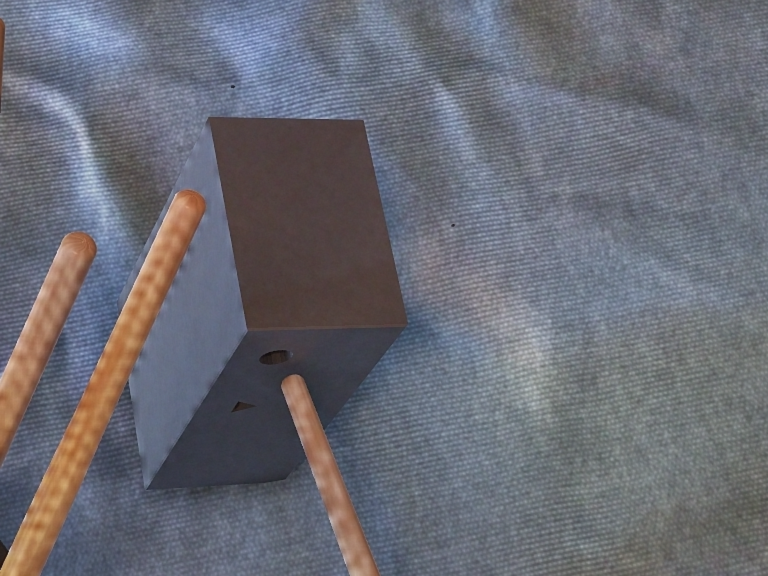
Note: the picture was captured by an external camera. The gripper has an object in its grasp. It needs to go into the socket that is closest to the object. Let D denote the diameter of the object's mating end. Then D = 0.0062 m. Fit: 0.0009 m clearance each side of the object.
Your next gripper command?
Swing the object's back end 9° left and 9° away from the camera, pivoting on its leading end. Shift the object 2.6 mm left and 8.5 mm toward the camera. Then guide it straight in.

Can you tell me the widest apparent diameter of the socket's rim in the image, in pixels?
34 px

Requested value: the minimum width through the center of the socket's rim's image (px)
13 px

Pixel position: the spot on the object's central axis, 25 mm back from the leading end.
x=323, y=465

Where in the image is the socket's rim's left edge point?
x=259, y=360

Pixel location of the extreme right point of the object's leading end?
x=302, y=375

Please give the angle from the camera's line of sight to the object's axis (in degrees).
59°

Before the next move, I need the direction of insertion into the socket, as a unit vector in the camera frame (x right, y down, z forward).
[-0.19, -0.89, 0.42]

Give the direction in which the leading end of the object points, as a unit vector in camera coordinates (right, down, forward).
[-0.33, -0.78, 0.53]

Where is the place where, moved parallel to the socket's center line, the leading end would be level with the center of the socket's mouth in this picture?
x=289, y=369

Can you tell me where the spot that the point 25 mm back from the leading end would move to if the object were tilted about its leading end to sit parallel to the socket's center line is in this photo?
x=309, y=476
